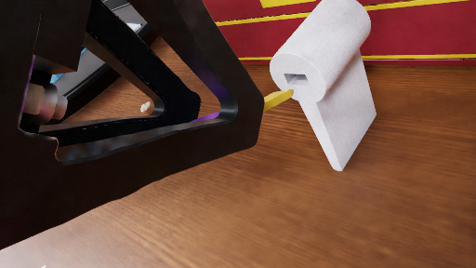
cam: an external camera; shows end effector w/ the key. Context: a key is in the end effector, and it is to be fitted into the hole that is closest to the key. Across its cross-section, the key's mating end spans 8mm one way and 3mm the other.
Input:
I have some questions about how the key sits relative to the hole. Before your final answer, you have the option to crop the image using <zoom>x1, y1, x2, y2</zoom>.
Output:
<zoom>230, 50, 330, 150</zoom>
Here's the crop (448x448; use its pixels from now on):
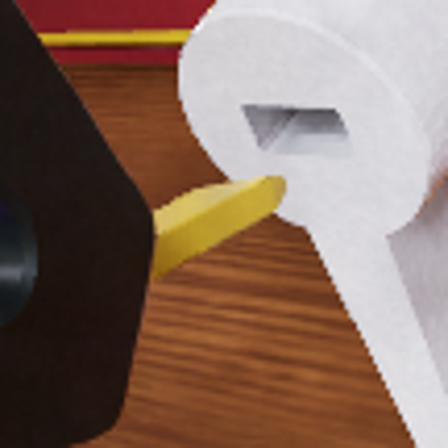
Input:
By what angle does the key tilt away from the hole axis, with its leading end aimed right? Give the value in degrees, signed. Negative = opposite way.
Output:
15
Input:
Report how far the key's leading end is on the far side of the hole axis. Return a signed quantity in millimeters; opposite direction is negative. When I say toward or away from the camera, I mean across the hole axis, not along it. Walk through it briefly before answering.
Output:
Leading end at (257,187), hole at (298,131)
Gap along the axis ≈ 6.8 mm
Pushed straight in, it lands at (299,134)
Its miss has a component of 2.0 px to the far side
Scale that way ≈ 7.21 px/mm
Offset = 2.0 / 7.21 = 0.3 mm
Answer: 0.3
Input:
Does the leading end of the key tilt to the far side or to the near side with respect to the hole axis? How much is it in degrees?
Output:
far side, 17°
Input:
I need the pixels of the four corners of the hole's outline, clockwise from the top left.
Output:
(239,104), (338,108), (359,159), (261,152)
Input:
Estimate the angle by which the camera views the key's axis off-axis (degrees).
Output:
41°
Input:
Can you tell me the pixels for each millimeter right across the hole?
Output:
11.9
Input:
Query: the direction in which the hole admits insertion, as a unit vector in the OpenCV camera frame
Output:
[0.57, -0.70, 0.42]
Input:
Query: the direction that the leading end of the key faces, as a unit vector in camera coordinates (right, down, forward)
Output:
[0.67, -0.39, 0.63]
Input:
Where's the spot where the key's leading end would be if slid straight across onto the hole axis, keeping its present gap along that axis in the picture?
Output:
(256,184)
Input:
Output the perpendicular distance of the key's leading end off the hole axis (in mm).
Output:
0.4 mm
